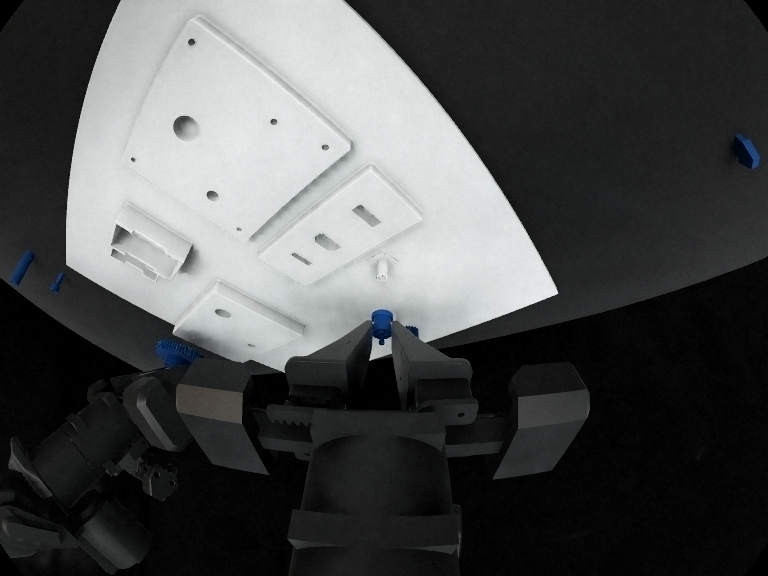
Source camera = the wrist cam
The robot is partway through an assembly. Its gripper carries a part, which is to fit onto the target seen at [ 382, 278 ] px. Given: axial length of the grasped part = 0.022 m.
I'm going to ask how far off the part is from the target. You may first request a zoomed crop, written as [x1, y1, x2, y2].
[310, 250, 430, 370]
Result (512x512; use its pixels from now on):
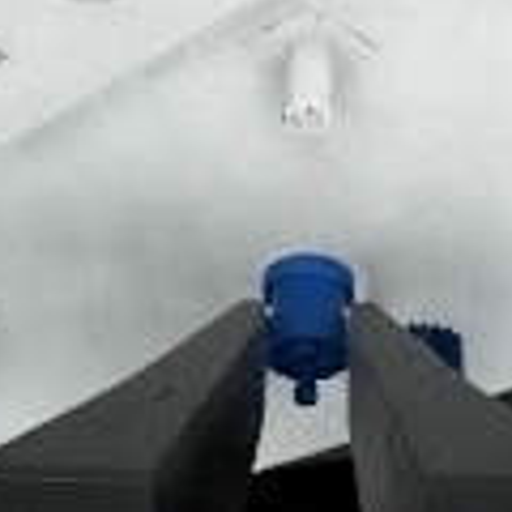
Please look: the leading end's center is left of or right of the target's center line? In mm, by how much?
Right, 0.7 mm
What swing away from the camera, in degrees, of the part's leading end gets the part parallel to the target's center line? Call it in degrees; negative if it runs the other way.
-3.1
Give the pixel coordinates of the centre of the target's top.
(308, 119)
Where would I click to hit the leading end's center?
(308, 278)
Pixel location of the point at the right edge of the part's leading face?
(355, 279)
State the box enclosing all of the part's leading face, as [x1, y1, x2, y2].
[262, 251, 355, 302]
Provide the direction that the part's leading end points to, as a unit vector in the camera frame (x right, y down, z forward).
[0.02, -0.78, 0.62]
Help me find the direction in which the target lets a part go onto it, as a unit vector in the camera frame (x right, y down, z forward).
[0.01, -0.82, 0.58]
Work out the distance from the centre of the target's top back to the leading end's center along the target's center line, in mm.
30.9 mm
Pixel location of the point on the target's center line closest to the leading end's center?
(304, 277)
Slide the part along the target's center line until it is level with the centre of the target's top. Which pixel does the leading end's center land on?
(312, 120)
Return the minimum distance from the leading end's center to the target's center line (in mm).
0.7 mm
